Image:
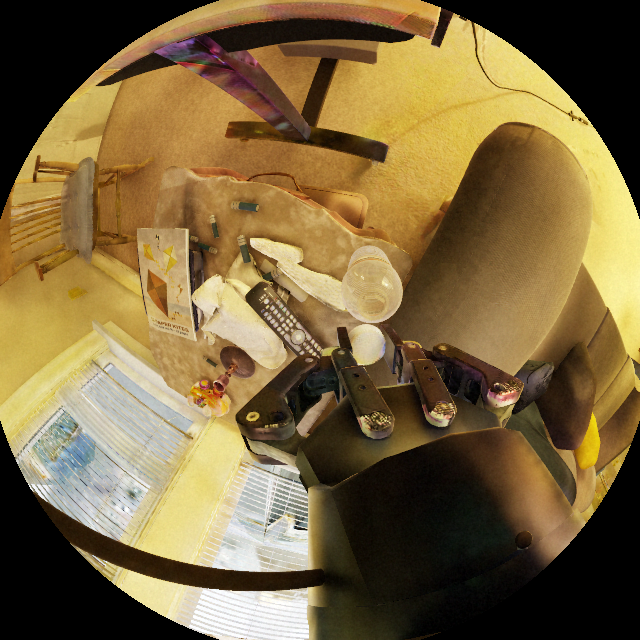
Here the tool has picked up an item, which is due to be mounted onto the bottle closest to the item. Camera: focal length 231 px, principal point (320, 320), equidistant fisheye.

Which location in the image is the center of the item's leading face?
(364, 342)

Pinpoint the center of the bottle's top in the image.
(373, 309)

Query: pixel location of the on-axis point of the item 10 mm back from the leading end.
(367, 348)

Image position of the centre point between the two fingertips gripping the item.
(363, 337)

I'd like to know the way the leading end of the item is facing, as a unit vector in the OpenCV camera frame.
[-0.01, -0.35, 0.94]

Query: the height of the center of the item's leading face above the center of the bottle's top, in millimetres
36.0

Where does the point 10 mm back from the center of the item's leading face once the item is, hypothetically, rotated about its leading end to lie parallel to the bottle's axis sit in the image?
(364, 349)

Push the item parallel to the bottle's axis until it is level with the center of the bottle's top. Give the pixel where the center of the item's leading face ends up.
(364, 321)

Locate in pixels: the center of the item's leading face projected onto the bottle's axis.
(374, 329)

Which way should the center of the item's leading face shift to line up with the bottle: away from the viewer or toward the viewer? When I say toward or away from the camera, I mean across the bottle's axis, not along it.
toward

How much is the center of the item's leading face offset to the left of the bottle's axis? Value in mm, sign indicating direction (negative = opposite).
7.8

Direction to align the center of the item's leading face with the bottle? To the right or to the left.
right
